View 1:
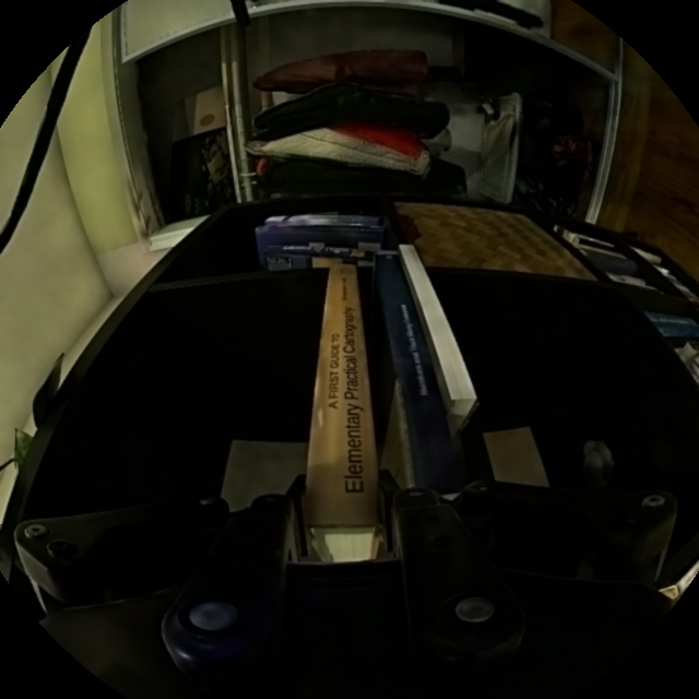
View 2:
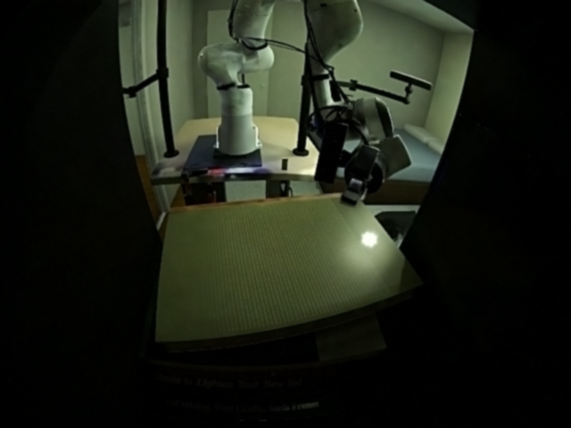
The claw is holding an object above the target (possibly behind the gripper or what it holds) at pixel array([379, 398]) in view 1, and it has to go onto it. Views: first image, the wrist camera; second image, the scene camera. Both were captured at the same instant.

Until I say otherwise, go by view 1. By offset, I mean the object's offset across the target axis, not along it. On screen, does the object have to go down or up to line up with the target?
Up
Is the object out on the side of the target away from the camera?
No
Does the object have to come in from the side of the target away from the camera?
No
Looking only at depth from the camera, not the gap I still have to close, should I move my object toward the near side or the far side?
Toward the far side.
